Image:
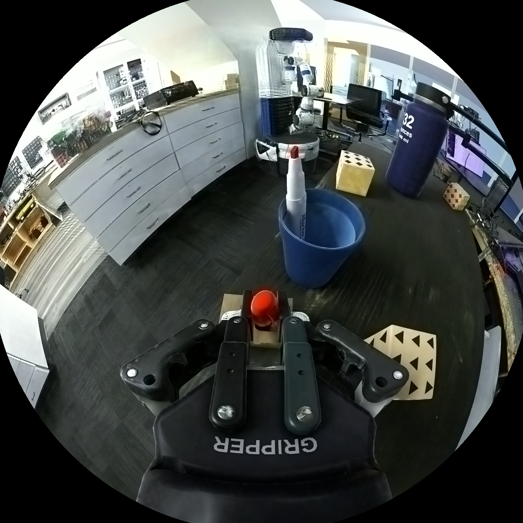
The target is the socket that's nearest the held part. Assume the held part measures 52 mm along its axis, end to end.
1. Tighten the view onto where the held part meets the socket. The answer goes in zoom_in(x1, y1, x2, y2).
zoom_in(220, 260, 320, 360)
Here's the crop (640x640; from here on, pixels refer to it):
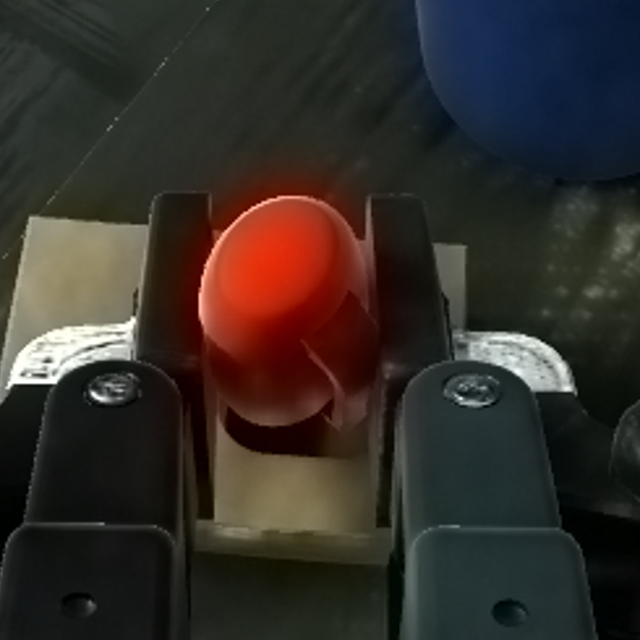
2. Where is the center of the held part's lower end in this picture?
x=301, y=365
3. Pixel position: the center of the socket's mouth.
x=303, y=385
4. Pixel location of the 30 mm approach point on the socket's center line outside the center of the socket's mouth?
x=295, y=313
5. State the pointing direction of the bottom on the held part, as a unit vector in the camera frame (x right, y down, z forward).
[0.05, 0.46, 0.89]
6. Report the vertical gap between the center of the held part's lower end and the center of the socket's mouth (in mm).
3 mm
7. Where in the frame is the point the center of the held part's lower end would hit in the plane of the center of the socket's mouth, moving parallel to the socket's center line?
x=302, y=371
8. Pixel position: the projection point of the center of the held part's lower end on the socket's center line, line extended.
x=303, y=380
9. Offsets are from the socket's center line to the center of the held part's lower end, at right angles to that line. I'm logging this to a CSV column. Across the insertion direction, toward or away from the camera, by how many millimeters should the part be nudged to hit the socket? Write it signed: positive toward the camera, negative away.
2
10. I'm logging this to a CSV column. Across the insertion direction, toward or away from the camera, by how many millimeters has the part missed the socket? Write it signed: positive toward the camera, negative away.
-2
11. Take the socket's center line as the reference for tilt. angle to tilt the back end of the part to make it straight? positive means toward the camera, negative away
-6°
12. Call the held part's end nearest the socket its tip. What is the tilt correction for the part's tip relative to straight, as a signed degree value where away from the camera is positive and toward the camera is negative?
-6°
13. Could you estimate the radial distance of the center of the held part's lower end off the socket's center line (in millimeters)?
2 mm
